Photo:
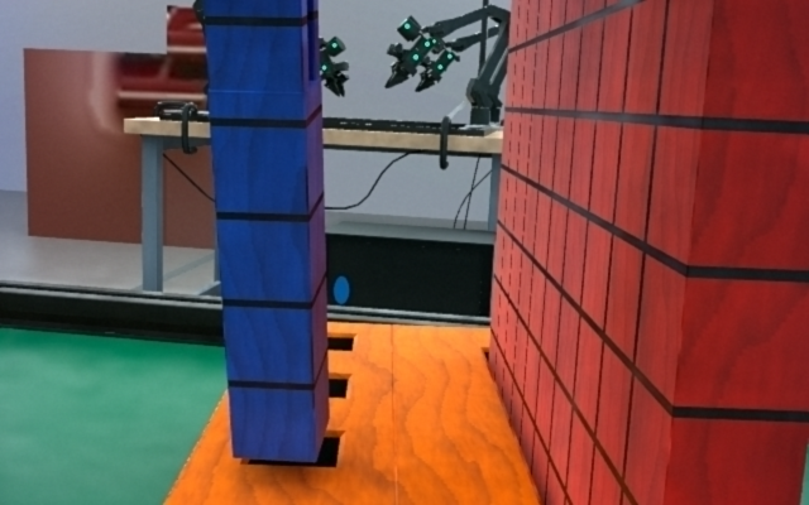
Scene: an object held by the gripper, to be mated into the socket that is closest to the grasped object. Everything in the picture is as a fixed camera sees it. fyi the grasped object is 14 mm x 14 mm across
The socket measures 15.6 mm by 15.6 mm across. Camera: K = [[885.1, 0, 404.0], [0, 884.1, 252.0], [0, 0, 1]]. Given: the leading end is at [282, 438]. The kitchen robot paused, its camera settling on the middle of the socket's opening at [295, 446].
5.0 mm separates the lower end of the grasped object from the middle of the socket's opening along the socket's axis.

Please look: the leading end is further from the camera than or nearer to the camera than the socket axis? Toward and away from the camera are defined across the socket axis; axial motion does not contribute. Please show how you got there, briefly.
Leading end at [282, 438], socket at [295, 446]
Gap along the axis ≈ 5.0 mm
Pushed straight in, it lands at [282, 466]
Its miss has a component of 19.3 px nearer to the camera
Scale that way ≈ 2.24 px/mm
Offset = 19.3 / 2.24 = 8.6 mm
So: nearer

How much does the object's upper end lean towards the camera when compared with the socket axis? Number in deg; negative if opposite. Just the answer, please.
+10

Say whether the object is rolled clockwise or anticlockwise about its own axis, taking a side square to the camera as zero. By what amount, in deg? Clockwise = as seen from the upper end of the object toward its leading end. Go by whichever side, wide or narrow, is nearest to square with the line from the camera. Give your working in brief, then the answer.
Across its leading end, its midline runs from [242, 436] to [323, 440]
Square to the camera, that would run from [241, 441] to [323, 435]
So it's rolled about 13° clockwise
So: 13° clockwise

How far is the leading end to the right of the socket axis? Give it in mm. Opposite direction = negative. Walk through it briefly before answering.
Leading end at [282, 438], socket at [295, 446]
Gap along the axis ≈ 5.0 mm
Pushed straight in, it lands at [282, 466]
Its miss has a component of 13.1 px to the left
Scale that way ≈ 5.7 px/mm
Offset = 13.1 / 5.7 = 2.3 mm
So: -2.3

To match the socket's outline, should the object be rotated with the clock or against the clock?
against

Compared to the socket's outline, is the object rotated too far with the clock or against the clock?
with
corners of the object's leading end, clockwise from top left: [252, 415], [329, 418], [316, 463], [231, 458]
